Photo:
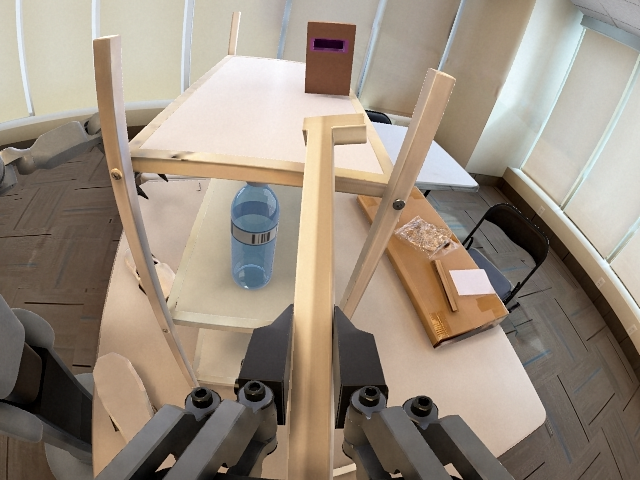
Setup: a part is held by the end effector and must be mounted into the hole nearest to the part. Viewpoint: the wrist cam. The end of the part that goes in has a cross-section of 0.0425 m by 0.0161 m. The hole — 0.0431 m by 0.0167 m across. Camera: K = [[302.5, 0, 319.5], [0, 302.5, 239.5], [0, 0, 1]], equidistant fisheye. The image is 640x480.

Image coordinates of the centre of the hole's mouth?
(329, 45)
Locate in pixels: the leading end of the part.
(334, 123)
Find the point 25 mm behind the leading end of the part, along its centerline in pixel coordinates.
(335, 145)
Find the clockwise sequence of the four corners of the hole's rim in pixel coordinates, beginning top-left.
(314, 38), (345, 40), (344, 51), (313, 49)
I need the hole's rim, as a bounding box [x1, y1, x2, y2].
[313, 38, 345, 51]
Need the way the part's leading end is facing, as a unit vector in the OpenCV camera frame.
[0.02, -0.83, 0.55]
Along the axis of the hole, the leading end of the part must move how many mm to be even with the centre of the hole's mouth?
Can't tell exactly when looking along the axis: about 235 to 280 mm. A side view would help.
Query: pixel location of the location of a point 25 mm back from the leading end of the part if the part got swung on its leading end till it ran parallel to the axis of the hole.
(336, 137)
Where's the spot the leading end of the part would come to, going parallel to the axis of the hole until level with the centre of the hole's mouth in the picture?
(327, 63)
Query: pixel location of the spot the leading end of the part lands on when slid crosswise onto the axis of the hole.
(340, 86)
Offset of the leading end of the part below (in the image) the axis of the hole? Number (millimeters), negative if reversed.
+27.2
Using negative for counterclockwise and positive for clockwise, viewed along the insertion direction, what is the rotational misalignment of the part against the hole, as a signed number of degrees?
-10.2°
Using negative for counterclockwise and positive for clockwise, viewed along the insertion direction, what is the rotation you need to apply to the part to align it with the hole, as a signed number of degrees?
+10.2°
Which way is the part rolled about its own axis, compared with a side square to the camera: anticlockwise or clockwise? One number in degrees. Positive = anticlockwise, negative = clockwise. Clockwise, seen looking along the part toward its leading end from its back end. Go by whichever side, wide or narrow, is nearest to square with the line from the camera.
+4.3
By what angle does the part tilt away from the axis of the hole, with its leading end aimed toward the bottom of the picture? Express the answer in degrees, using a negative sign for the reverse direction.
-12.7
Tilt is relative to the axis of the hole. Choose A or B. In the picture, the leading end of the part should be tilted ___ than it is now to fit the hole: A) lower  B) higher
A
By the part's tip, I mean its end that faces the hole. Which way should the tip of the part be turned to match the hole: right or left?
Left
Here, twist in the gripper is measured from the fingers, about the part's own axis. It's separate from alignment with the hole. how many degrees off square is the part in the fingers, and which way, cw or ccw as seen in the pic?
9.5° ccw
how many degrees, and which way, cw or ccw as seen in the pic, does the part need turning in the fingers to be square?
9.5° cw
